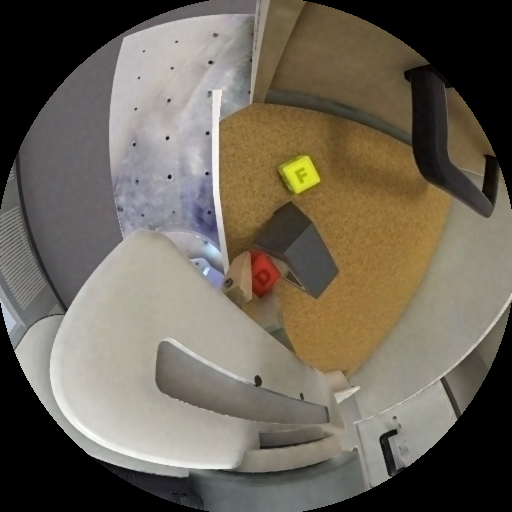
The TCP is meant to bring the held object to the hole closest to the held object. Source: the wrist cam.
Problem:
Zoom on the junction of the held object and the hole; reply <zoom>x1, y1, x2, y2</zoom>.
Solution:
<zoom>220, 190, 330, 300</zoom>
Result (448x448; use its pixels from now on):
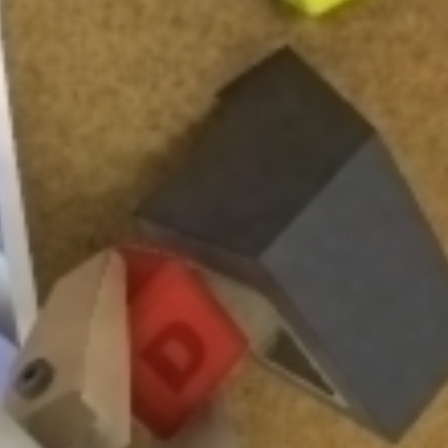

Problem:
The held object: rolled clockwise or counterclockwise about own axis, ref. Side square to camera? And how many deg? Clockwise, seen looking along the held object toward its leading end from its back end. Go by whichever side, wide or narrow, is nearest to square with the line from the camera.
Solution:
29° clockwise

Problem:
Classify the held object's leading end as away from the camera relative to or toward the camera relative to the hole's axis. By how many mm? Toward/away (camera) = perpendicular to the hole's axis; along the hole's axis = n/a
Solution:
Unclear from this view: somewhere between 6.0 mm toward and 16.0 mm away. I'd look again from closer, or from another side.

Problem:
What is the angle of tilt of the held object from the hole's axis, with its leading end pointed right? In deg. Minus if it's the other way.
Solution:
-3

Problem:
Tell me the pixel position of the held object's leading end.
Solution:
(185, 289)

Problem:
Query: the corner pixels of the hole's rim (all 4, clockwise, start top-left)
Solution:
(183, 263), (262, 299), (339, 400), (258, 354)

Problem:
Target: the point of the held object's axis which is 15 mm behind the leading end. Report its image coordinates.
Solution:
(147, 331)

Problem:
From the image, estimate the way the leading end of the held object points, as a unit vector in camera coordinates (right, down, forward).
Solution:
[0.66, -0.71, 0.25]

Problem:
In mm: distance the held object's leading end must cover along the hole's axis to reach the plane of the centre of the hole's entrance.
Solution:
6.4 mm

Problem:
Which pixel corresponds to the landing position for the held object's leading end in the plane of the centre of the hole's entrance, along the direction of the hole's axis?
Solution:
(202, 272)

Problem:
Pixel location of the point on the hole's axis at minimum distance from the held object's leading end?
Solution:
(243, 347)
